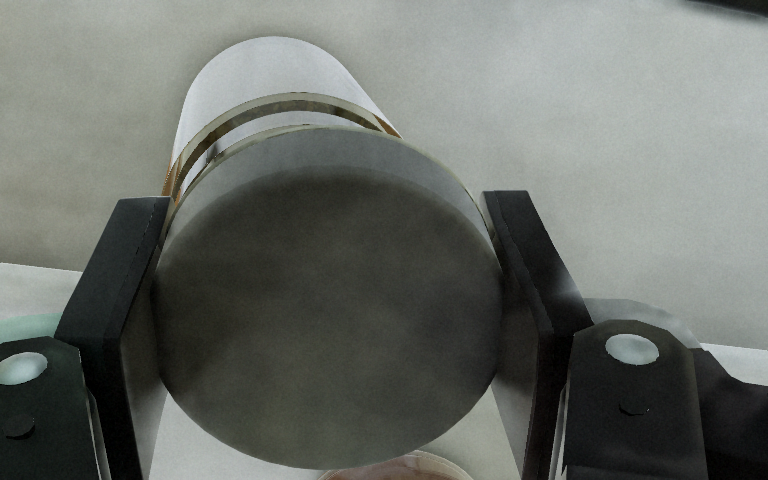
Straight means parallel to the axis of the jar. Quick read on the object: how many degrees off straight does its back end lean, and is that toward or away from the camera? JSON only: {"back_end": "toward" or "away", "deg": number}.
{"back_end": "away", "deg": 7}
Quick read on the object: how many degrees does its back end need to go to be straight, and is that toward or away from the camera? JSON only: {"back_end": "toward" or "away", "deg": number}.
{"back_end": "toward", "deg": 7}
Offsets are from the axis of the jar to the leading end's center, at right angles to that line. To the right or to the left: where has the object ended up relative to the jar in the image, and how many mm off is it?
To the right, 2.5 mm
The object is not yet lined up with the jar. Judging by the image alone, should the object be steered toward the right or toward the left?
Toward the left
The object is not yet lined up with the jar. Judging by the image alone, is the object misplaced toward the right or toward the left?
Toward the right
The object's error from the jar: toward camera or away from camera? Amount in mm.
Away from camera, 0.7 mm.
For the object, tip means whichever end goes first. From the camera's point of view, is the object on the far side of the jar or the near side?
The far side
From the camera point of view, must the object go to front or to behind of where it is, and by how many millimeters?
To front, 0.7 mm
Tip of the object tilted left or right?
Right
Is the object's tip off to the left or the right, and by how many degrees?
The right, 7°
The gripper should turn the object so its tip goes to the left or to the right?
So the tip goes to the left.
